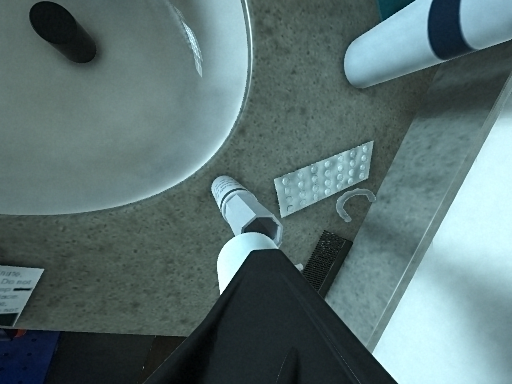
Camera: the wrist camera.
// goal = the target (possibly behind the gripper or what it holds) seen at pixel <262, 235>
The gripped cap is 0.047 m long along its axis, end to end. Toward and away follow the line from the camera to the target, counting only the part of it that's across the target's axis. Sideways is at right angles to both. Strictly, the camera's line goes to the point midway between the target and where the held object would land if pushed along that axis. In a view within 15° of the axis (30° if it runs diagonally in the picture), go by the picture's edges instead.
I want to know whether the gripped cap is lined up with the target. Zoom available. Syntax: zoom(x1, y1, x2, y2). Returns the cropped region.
zoom(150, 200, 280, 330)
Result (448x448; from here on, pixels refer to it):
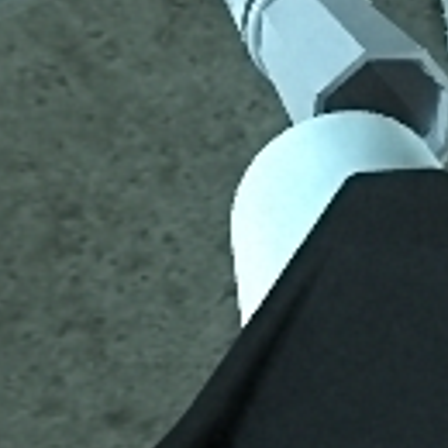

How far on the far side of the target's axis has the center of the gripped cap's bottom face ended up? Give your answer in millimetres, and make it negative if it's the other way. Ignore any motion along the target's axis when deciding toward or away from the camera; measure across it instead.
2.9

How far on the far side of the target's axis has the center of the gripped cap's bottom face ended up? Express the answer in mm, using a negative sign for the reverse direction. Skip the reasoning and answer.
2.9

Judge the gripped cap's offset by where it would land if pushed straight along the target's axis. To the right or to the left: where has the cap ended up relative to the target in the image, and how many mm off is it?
To the left, 12.1 mm

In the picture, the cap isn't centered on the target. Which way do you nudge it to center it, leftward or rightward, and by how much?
Rightward, 12.1 mm

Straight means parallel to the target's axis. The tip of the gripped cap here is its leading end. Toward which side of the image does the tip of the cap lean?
Right

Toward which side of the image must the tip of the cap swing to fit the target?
Left

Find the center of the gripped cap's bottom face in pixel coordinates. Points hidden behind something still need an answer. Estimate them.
(336, 199)

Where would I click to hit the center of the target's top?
(386, 123)

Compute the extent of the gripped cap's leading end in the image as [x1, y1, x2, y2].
[232, 107, 432, 286]

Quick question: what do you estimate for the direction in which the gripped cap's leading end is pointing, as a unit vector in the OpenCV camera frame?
[-0.27, -0.28, 0.92]

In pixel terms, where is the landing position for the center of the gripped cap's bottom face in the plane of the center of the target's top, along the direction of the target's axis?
(328, 183)

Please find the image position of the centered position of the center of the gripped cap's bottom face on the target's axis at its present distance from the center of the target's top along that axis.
(397, 136)
